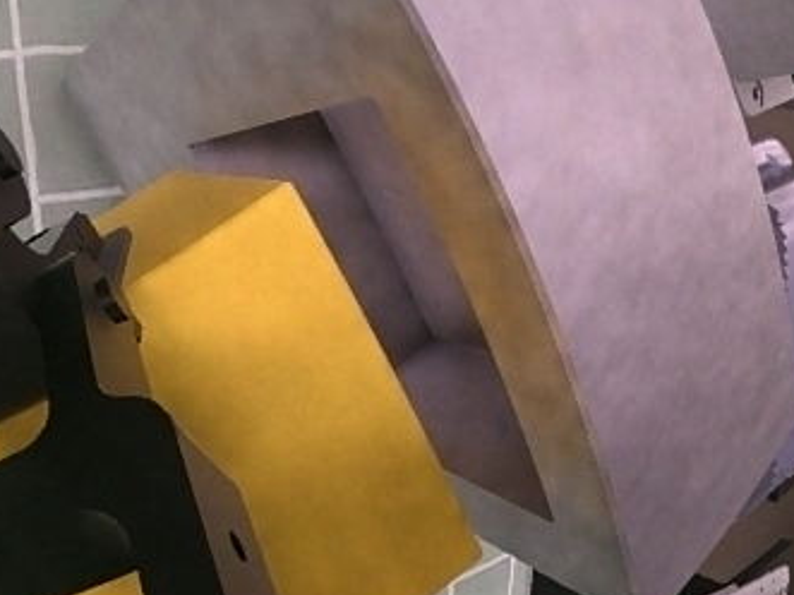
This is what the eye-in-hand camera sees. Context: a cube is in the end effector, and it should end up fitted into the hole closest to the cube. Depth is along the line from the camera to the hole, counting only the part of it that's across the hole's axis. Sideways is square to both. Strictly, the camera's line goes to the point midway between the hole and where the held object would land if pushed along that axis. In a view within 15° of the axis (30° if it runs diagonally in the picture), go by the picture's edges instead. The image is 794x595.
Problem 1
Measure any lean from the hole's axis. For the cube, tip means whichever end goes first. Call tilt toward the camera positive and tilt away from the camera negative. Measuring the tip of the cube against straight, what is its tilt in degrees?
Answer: +6°

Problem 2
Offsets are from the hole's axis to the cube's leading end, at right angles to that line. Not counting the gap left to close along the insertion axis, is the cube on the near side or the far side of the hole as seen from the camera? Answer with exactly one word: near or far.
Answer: far

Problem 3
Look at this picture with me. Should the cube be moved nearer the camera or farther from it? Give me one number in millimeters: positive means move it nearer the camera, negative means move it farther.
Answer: +6.6 mm

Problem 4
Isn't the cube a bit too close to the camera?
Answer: No
